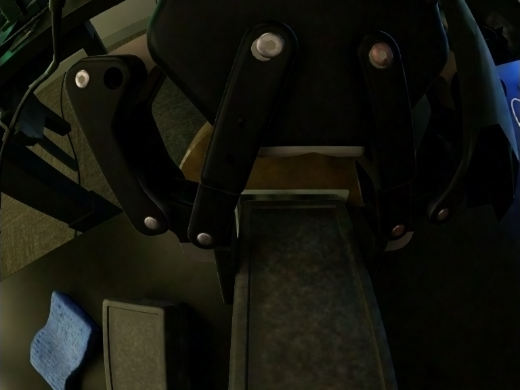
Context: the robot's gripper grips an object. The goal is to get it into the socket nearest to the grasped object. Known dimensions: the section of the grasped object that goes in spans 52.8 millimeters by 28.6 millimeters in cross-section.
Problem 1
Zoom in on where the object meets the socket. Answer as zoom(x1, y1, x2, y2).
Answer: zoom(160, 90, 460, 390)
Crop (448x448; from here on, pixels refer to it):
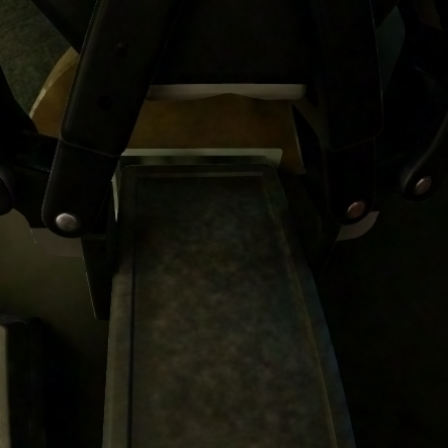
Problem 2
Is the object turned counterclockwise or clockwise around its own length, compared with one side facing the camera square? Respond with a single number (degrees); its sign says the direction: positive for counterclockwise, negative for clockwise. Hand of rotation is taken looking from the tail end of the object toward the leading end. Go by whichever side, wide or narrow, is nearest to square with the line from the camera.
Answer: -10
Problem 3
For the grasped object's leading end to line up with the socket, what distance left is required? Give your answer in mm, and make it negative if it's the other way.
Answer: 2.3
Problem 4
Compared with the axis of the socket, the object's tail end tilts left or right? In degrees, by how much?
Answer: Right, 1 degree
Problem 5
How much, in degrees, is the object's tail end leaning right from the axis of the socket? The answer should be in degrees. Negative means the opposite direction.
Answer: 1
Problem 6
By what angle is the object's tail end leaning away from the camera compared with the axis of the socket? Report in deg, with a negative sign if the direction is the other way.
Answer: 0
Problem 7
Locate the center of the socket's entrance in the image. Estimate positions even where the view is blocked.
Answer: [189, 186]
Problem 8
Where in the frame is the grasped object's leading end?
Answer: [196, 191]
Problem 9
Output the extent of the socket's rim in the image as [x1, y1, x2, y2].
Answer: [113, 155, 267, 214]
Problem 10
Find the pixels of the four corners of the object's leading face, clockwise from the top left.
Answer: [123, 163], [272, 161], [257, 215], [127, 218]
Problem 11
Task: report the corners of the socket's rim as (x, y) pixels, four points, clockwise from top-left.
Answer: [113, 155], [267, 155], [253, 212], [119, 214]
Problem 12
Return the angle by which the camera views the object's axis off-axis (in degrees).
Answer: 45 degrees
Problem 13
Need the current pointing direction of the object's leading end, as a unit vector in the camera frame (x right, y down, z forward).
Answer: [0.00, -0.63, 0.78]
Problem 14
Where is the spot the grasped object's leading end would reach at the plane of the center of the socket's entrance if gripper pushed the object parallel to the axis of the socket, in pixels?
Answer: [195, 185]
